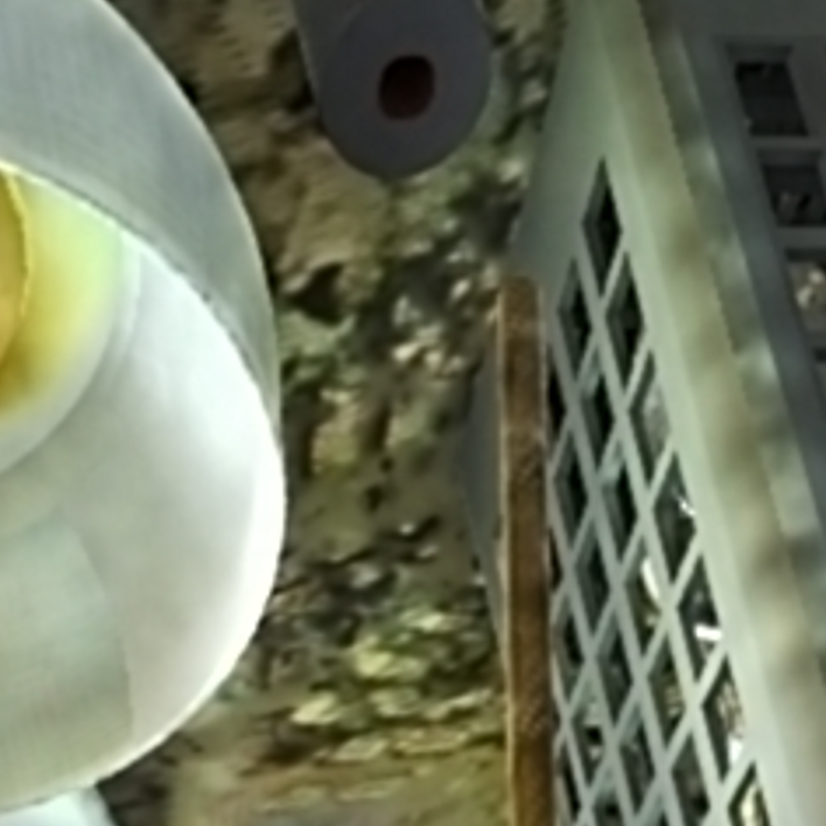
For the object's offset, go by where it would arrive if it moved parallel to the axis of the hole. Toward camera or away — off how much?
10 mm away from the camera.
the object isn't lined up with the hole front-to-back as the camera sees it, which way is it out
back, away from the camera
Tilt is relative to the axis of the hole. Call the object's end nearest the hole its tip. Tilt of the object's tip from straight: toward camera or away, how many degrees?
Away, 5°
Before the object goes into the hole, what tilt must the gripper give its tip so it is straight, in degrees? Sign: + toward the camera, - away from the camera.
+5°
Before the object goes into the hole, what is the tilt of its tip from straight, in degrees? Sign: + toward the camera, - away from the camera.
-5°
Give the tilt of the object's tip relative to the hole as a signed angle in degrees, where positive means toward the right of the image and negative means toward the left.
+11°
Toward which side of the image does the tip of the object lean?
Right
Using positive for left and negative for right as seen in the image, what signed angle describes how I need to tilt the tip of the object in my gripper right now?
11°
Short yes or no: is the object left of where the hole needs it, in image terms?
No
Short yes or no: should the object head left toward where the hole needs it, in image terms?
Yes
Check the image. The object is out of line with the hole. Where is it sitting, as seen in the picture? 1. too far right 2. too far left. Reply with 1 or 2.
1
